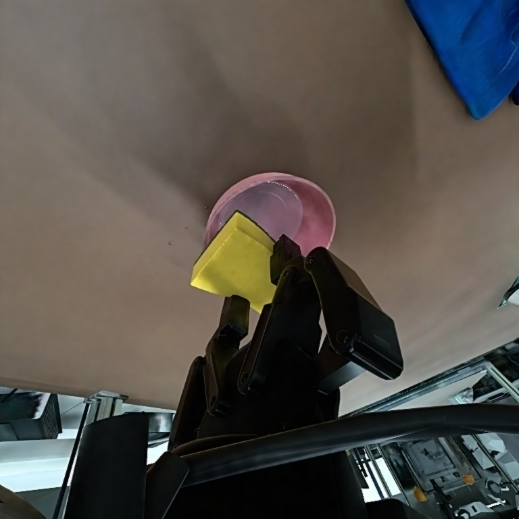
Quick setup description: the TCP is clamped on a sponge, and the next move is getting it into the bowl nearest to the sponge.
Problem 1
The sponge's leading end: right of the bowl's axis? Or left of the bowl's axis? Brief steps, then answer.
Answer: Leading end at (258, 262), bowl at (272, 245)
Gap along the axis ≈ 11.0 mm
Pushed straight in, it lands at (255, 255)
Its miss has a component of 19.7 px left
Scale that way ≈ 1.0 px/mm
Offset = 19.7 / 1.0 = 19.7 mm
So: Left

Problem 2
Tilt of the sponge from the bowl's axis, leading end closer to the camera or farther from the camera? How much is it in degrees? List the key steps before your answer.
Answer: Leading end at (258, 262)
30 mm back along its center line: (261, 284)
If it were straight, that would be at (266, 284)
The difference has a component of 1.8 px closer to the camera
At about 0.75 px/mm, that's 1.8 / 0.75 = 2.4 mm
Its tail end leans asin(2.4 / 30) = 5° that way, so its leading end points farther from the camera
So: 5 degrees farther

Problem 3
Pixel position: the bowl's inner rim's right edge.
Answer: (333, 219)

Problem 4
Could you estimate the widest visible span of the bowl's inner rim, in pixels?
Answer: 133

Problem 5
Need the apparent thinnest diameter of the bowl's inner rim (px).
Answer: 101
